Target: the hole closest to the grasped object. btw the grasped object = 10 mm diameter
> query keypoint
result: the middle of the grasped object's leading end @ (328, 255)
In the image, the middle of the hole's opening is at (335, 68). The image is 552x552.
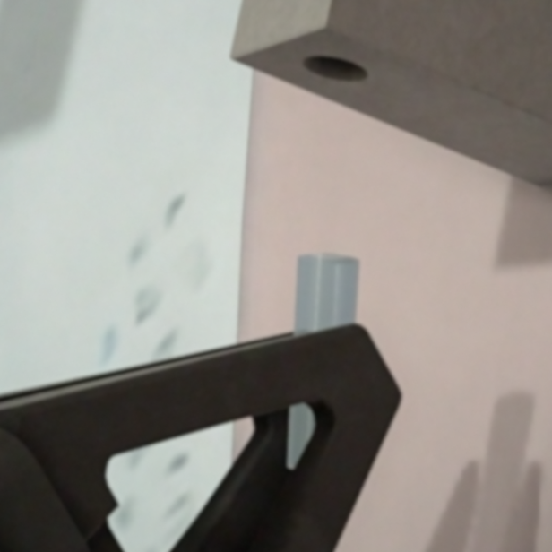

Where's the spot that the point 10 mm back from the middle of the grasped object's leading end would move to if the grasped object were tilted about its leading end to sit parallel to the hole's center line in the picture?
(316, 316)
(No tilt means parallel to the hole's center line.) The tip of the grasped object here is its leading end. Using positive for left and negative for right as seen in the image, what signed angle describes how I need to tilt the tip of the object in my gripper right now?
-9°
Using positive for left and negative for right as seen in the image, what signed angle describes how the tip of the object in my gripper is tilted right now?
9°
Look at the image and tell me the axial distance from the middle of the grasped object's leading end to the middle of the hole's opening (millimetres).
27.6 mm
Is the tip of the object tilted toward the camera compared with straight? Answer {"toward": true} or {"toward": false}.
{"toward": true}
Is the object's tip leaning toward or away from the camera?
It's leaning toward the camera.
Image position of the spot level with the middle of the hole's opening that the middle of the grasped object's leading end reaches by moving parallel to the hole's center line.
(362, 93)
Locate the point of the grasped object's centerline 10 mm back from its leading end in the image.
(325, 318)
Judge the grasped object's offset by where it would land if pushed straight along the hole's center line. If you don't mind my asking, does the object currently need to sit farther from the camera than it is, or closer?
closer
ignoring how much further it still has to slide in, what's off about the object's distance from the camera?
it's too far
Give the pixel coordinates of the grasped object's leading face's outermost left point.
(297, 253)
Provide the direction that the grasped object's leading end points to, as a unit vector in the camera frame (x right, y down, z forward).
[0.06, -0.99, 0.16]
